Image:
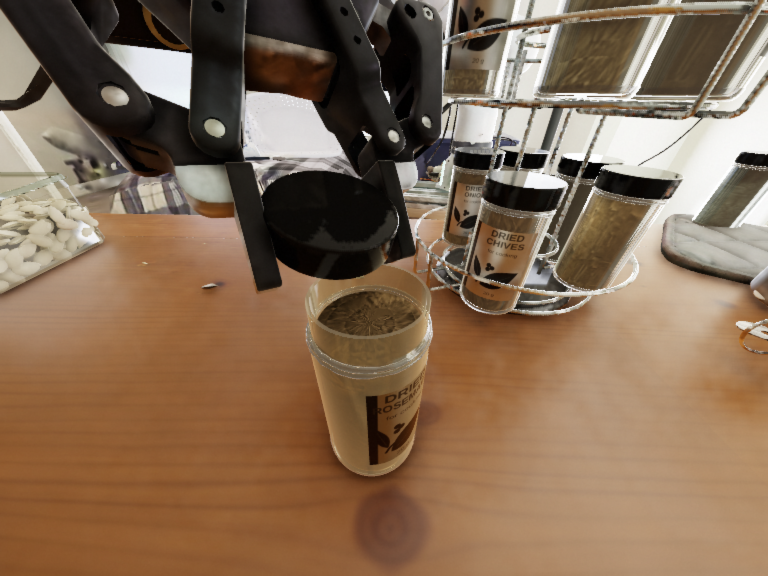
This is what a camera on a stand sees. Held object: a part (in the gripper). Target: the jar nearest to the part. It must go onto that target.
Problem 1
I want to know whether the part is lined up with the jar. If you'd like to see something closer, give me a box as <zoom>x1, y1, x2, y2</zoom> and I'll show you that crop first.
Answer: <zoom>170, 170, 480, 480</zoom>
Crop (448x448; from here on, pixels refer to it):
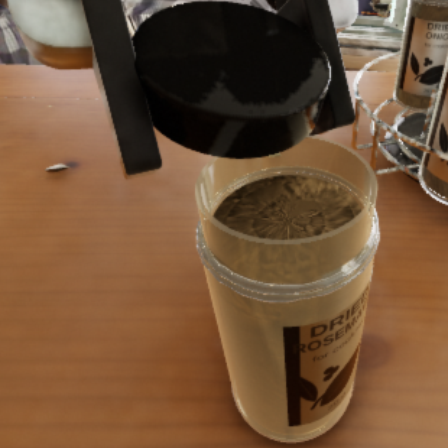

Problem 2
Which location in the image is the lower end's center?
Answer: (233, 92)

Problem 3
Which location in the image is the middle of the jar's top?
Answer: (287, 178)

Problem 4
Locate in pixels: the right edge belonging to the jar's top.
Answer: (374, 171)

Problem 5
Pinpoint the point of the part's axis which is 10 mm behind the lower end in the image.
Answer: (236, 58)

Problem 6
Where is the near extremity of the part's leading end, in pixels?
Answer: (229, 159)

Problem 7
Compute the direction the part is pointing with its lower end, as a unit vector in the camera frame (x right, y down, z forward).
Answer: [-0.23, 0.62, 0.75]

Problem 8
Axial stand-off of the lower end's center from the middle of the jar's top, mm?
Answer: 11 mm

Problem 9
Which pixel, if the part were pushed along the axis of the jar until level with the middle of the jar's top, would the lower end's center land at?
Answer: (238, 130)

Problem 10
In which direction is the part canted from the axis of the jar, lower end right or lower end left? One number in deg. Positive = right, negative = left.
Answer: -10

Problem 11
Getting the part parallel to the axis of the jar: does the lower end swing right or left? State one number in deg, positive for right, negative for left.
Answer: 10

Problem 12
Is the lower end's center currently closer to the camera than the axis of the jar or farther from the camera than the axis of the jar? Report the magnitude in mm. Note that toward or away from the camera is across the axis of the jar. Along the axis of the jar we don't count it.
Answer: 24 mm farther

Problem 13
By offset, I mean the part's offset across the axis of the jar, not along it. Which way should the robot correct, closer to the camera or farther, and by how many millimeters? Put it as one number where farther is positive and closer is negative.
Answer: -24 mm

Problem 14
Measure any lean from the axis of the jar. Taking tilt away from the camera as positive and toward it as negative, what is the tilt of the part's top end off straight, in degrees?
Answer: -17°

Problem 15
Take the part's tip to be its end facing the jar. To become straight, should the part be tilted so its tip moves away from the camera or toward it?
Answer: It should be tilted so its tip moves toward the camera.
